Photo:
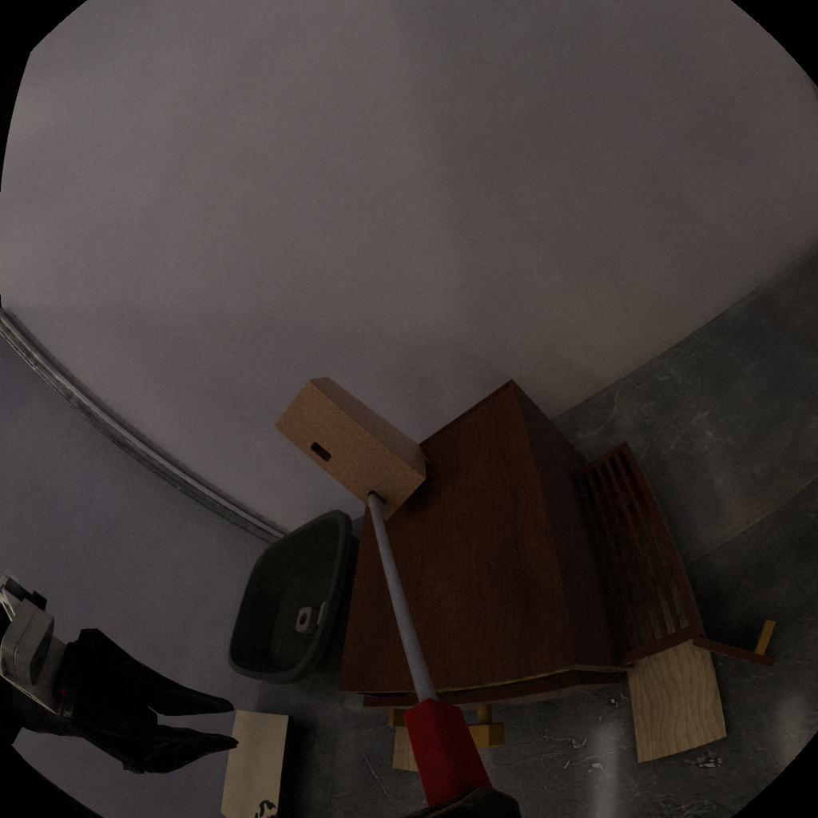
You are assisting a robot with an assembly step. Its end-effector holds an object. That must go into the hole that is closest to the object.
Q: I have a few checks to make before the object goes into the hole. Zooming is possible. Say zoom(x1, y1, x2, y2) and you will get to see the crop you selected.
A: zoom(310, 470, 410, 570)
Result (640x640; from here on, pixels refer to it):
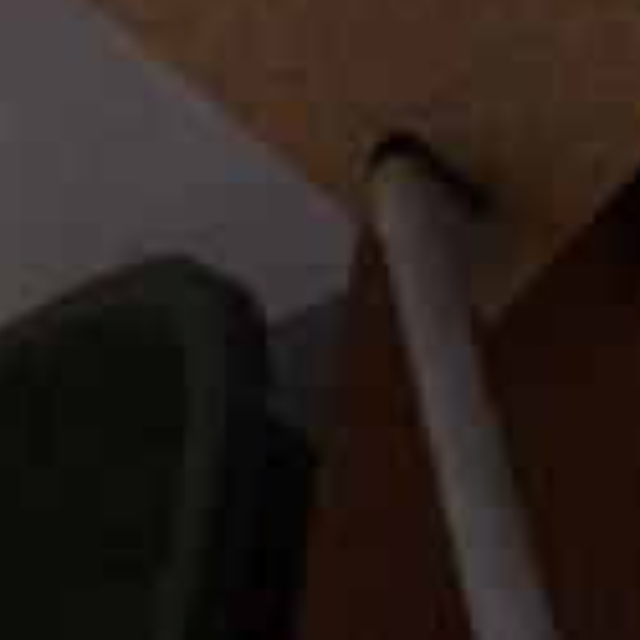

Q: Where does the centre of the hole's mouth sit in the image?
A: (436, 188)

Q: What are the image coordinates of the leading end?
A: (430, 205)

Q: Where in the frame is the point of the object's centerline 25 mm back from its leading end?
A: (459, 313)

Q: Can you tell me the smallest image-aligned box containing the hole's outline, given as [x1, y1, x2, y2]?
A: [370, 130, 502, 244]

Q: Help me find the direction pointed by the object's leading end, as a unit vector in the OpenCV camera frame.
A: [-0.20, -0.22, 0.96]

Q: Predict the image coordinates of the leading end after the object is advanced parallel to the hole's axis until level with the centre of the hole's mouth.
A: (435, 187)

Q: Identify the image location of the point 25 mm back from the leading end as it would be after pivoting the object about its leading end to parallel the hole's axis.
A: (403, 294)

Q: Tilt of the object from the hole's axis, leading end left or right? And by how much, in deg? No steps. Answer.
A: 14.1° left

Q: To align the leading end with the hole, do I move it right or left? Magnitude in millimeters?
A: 0.1 mm right

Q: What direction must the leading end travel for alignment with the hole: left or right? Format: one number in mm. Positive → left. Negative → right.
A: -0.1

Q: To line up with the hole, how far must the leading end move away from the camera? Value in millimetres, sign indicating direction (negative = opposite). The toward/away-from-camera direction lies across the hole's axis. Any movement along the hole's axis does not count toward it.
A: 0.0

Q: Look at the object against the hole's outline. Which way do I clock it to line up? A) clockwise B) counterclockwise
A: B

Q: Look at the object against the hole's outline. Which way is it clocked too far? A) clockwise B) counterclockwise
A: A

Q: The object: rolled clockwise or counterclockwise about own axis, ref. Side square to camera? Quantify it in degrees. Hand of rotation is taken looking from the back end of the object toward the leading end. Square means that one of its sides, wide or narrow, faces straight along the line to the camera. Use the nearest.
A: 32.6° counterclockwise
